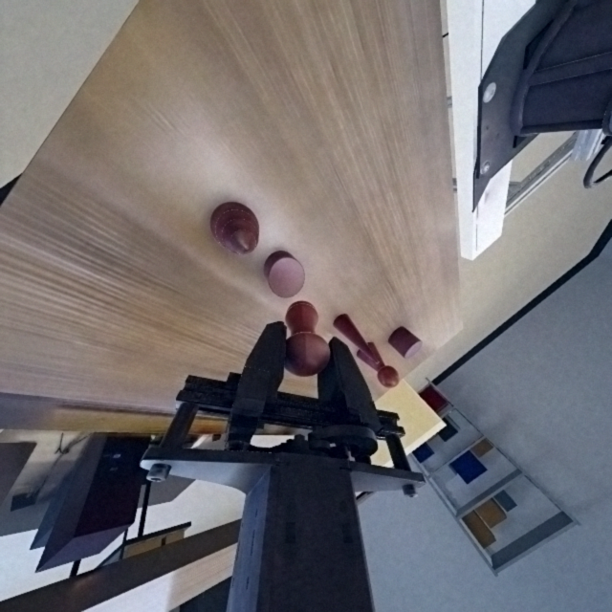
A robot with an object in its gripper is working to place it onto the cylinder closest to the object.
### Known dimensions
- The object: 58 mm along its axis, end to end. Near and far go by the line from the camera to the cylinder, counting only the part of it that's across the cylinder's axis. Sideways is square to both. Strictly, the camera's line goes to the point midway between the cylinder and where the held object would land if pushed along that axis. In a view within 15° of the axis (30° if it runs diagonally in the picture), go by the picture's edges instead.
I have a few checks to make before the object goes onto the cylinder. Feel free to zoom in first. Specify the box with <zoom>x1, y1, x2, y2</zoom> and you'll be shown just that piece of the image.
<zoom>200, 230, 410, 440</zoom>
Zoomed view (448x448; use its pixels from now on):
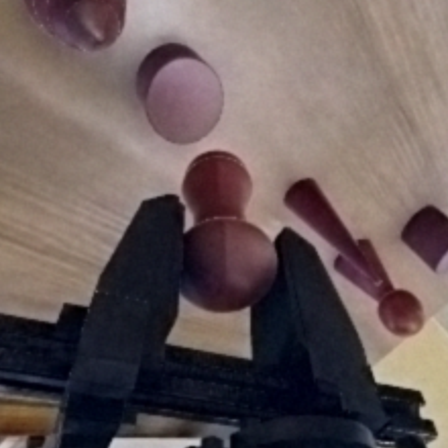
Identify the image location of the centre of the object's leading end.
(216, 177)
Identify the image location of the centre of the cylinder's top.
(186, 104)
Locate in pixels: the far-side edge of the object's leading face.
(230, 200)
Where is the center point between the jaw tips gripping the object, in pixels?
(220, 236)
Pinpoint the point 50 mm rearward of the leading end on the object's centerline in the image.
(225, 275)
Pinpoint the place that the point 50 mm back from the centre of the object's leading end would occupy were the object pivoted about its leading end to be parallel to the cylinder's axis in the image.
(285, 281)
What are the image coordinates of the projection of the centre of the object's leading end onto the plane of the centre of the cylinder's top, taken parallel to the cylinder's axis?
(184, 129)
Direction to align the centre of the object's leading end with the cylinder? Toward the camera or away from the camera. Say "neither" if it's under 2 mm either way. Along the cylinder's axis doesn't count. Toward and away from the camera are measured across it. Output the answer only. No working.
Toward
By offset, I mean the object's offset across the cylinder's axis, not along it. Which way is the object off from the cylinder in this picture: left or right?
left
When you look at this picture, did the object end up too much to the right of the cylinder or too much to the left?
left
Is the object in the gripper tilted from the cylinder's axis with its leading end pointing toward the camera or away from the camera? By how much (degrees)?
Away, 16°
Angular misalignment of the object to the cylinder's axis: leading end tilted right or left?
Right
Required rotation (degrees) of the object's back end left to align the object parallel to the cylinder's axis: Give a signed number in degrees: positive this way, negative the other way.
-14
